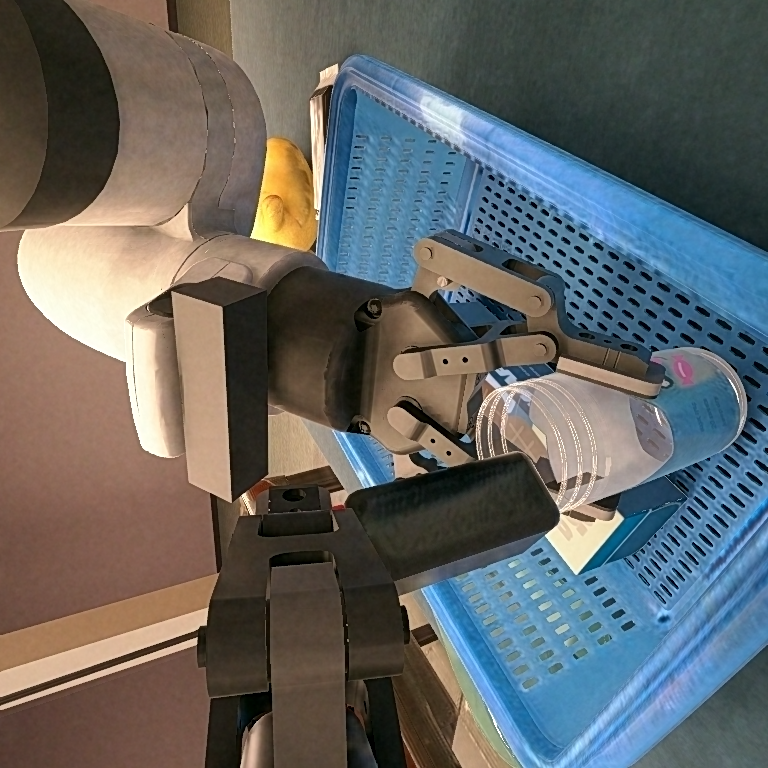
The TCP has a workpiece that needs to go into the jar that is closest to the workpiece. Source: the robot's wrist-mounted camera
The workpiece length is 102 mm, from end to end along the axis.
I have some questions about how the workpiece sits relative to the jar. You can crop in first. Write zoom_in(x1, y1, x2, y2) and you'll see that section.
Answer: zoom_in(350, 390, 700, 740)
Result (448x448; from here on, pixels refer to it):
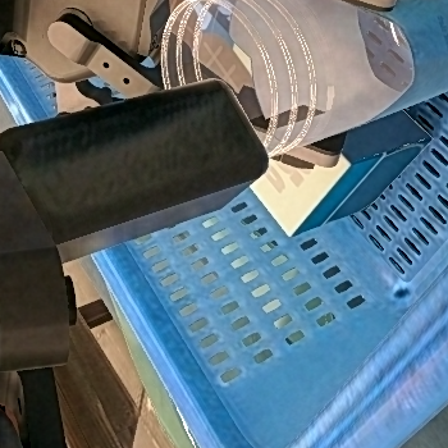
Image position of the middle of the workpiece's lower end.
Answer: [226, 141]
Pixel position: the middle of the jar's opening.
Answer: [211, 80]
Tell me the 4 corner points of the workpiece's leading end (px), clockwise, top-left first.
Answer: [228, 75], [277, 161], [225, 204], [184, 124]
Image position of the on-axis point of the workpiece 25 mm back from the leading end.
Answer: [156, 162]
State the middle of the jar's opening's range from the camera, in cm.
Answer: 22.7 cm
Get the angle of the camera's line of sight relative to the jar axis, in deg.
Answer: 54
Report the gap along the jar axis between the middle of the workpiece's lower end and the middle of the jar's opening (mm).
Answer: 2.3
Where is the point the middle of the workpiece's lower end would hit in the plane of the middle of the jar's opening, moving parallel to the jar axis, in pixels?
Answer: [233, 139]
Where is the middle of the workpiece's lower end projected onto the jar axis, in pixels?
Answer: [205, 82]
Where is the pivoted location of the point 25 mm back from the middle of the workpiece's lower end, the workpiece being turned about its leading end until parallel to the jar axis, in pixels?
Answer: [156, 162]
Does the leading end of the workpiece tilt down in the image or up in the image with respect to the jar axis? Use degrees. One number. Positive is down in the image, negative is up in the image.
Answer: 0
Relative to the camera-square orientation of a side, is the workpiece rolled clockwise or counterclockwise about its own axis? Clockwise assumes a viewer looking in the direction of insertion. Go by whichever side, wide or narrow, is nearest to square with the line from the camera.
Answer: counterclockwise
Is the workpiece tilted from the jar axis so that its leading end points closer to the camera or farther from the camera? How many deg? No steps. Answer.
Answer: 0°
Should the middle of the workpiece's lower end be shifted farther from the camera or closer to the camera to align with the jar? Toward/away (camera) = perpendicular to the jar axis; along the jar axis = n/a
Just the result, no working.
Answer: farther
